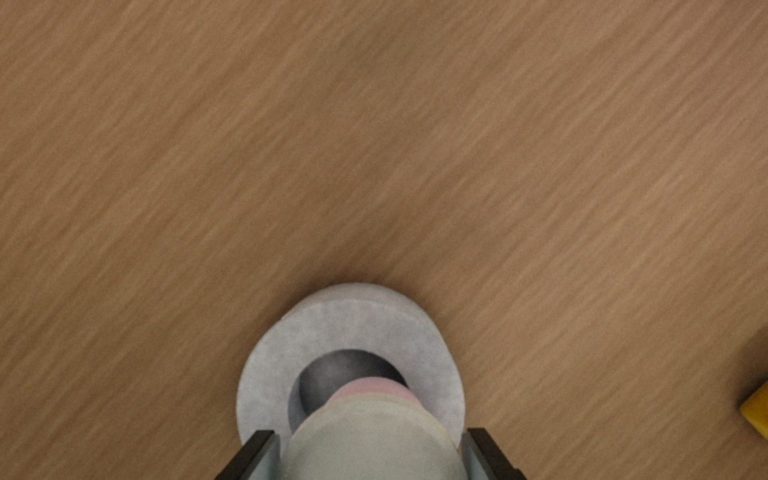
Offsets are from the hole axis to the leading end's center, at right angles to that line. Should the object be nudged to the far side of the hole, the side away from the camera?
No
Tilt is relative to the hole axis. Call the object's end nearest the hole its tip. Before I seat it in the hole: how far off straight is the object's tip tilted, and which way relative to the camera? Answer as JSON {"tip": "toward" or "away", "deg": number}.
{"tip": "away", "deg": 5.9}
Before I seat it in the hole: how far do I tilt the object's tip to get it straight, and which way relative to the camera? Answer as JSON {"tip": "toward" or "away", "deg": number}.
{"tip": "toward", "deg": 5.9}
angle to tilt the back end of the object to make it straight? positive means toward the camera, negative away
-5.9°
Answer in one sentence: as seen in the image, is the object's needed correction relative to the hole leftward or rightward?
Its needed correction is leftward.
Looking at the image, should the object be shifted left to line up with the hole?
Yes
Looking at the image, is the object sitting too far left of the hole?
No
